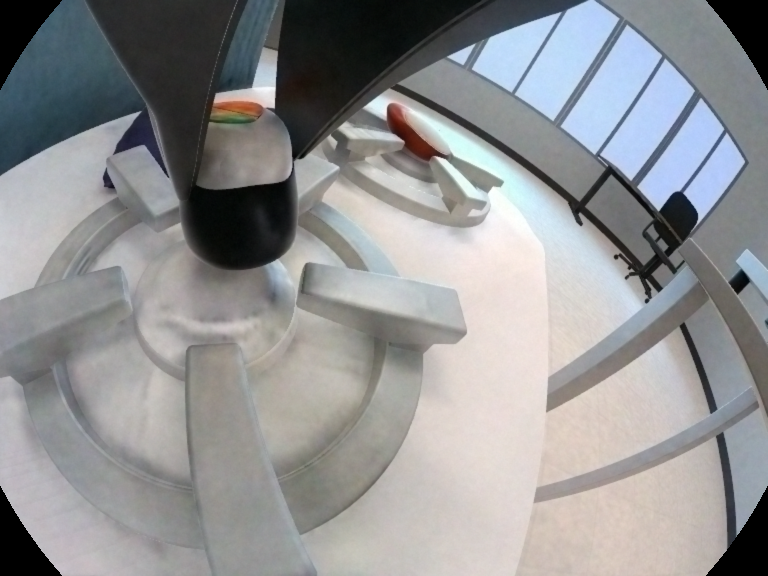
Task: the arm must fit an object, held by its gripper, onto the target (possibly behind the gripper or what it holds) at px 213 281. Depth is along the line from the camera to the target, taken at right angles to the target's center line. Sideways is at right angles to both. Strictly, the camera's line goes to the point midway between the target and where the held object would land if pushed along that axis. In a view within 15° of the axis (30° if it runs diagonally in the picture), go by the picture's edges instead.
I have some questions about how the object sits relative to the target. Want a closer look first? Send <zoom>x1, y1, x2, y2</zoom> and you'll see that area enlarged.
<zoom>80, 30, 470, 420</zoom>
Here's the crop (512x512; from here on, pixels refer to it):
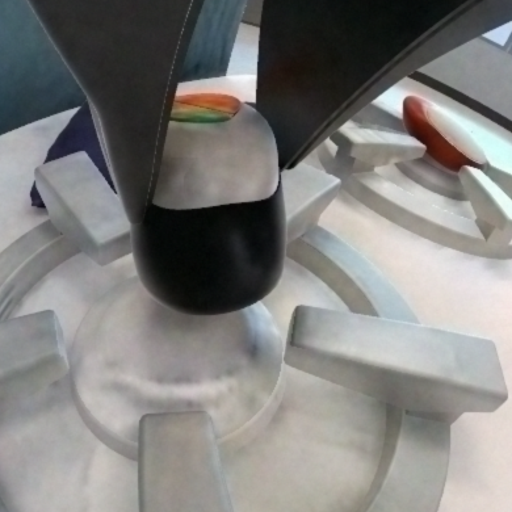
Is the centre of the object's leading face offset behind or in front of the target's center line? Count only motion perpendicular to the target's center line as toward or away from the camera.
behind
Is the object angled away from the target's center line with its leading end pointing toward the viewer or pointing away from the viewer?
toward
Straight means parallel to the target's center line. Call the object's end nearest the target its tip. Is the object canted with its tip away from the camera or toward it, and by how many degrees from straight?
Tip toward the camera, 3.8°
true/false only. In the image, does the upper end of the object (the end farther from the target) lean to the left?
true
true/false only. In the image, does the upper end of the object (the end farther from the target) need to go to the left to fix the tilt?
false
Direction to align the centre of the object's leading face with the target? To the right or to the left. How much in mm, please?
left, 6.6 mm
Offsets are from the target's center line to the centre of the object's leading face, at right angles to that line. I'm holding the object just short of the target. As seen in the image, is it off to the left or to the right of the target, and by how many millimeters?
To the right, 6.6 mm
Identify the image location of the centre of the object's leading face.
(207, 257)
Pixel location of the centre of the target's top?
(174, 330)
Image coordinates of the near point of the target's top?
(176, 407)
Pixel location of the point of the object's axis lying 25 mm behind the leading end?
(213, 135)
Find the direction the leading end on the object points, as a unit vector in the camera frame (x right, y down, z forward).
[-0.30, 0.67, 0.68]
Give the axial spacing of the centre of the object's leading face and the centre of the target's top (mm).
13.2 mm
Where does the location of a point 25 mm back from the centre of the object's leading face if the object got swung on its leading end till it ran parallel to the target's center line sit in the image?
(223, 139)
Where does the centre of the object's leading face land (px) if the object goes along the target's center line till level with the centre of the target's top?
(204, 303)
